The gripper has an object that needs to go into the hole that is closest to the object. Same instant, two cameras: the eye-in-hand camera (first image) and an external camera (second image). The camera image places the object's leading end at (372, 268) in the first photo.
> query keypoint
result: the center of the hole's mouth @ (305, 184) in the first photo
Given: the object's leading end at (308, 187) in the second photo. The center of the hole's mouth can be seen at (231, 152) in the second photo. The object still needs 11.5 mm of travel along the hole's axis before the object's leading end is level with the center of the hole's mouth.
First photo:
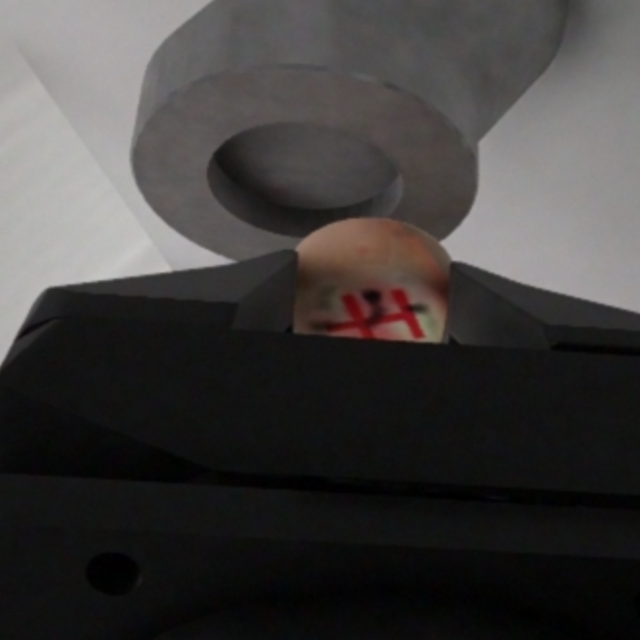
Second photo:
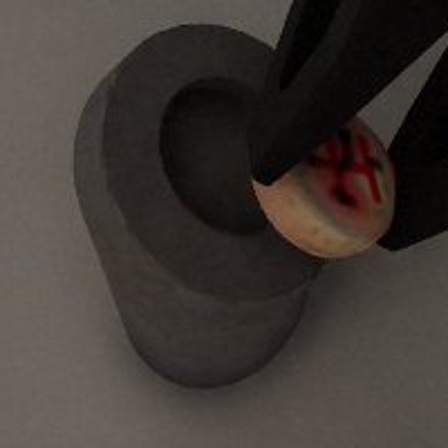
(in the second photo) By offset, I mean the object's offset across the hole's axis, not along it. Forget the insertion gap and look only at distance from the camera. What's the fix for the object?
Move it toward the camera.
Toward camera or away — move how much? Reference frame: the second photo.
3 mm toward the camera.
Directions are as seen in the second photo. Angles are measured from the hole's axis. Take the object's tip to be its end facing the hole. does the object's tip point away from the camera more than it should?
no
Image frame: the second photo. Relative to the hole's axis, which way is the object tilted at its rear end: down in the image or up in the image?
up
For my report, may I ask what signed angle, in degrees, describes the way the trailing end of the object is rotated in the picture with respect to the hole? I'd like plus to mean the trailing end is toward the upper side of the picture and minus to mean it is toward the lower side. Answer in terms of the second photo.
+5°
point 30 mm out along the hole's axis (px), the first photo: (291, 350)
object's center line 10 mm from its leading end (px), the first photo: (370, 319)
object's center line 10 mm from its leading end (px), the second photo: (341, 165)
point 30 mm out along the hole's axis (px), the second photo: (318, 98)
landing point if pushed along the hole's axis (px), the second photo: (274, 204)
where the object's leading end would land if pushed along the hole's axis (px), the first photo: (375, 208)
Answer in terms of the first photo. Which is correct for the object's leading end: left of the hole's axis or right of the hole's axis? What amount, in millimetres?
right, 11 mm
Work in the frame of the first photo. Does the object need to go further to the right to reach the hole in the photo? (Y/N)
N
